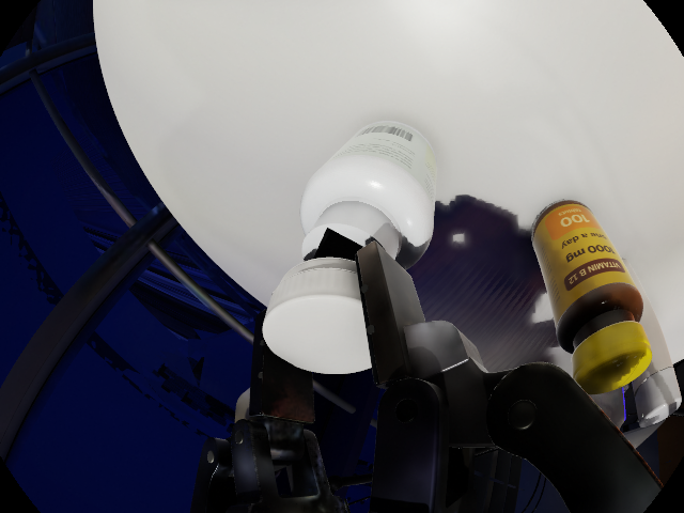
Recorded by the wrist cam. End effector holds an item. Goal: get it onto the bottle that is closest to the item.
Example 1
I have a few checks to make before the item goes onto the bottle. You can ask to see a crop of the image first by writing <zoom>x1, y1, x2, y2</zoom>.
<zoom>230, 190, 450, 410</zoom>
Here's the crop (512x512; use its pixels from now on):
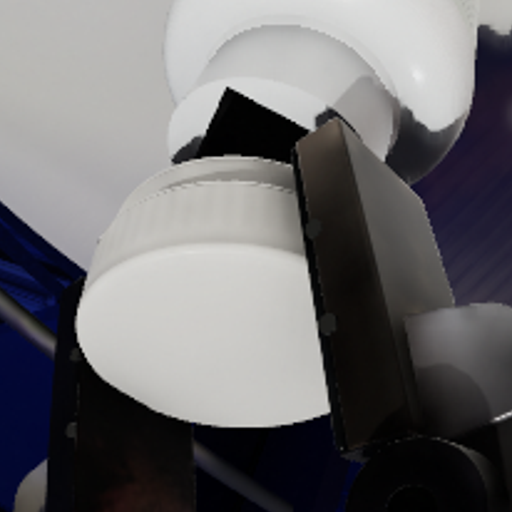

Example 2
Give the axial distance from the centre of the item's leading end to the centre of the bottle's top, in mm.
11.6

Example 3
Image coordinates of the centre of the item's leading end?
(239, 257)

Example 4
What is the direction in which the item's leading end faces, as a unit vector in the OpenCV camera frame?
[0.03, -0.61, 0.79]

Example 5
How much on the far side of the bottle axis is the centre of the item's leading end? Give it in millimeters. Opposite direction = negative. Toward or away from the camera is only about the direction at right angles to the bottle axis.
6.7

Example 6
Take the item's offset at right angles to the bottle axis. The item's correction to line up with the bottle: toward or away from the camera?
Toward

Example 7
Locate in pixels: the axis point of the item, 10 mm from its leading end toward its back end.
(234, 313)

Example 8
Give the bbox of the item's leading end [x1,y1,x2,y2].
[112, 156, 367, 333]

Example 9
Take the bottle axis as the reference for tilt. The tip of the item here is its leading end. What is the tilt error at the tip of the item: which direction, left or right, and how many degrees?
Left, 14°

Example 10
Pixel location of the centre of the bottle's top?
(268, 169)

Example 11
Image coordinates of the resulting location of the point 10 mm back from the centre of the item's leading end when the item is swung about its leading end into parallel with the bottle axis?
(213, 313)

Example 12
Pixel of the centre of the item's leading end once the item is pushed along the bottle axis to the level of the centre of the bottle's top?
(264, 201)

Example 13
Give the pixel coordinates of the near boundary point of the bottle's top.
(303, 90)

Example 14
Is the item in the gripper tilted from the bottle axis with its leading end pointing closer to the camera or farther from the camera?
farther

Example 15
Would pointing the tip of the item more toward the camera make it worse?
No
